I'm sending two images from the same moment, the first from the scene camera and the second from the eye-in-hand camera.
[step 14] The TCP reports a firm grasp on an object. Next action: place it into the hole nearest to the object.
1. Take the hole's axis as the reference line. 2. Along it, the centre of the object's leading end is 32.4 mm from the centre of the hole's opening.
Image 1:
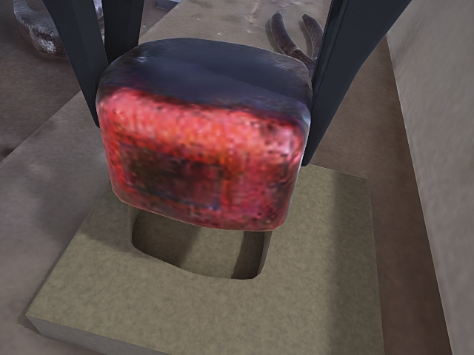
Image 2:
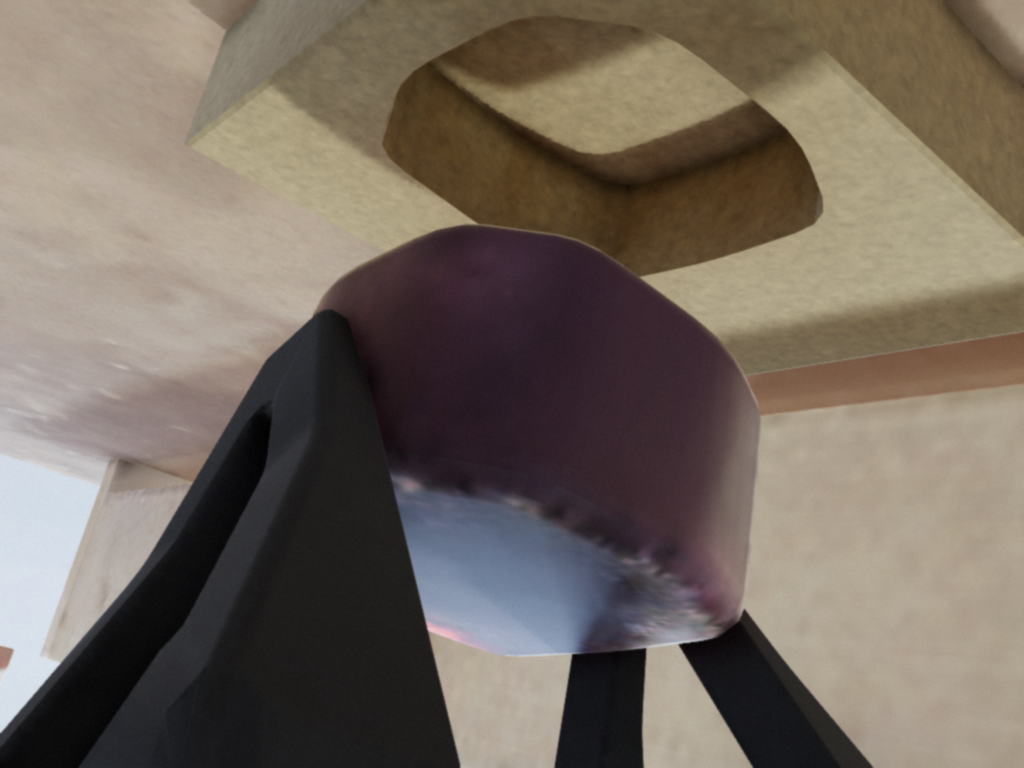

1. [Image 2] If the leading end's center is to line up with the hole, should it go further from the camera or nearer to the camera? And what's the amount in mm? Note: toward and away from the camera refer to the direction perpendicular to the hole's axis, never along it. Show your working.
Image 2: leading end at [528, 367], hole at [592, 176]
Image 1: leading end at [210, 167], hole at [206, 208]
Let g be the gap along the axis, d the offset away from image 2's camera, and s the offset to the right in image 2
s ≈ -3.4 mm
In image 2 it looks 30.1 mm out along the axis: 0.86 g + 0.51 d + 0.01 s = 30.1
In image 1 it looks 14.7 mm out along the axis: 0.59 g - 0.71 d + 0.39 s = 14.7
Solving: g = 32.4 mm, d = 4.4 mm
So: Nearer, 4.4 mm

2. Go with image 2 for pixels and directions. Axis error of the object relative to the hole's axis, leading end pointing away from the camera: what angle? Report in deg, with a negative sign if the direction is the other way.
10
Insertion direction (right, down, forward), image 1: [-0.16, 0.65, 0.74]
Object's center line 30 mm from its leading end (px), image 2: [487, 549]
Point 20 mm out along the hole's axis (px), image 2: [568, 288]
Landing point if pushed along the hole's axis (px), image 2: [569, 185]
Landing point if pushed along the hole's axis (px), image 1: [203, 218]

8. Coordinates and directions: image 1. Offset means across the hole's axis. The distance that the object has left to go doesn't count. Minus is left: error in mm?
-0.8 mm

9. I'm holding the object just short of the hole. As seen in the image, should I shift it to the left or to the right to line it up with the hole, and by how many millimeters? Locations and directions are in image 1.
To the right, 0.8 mm
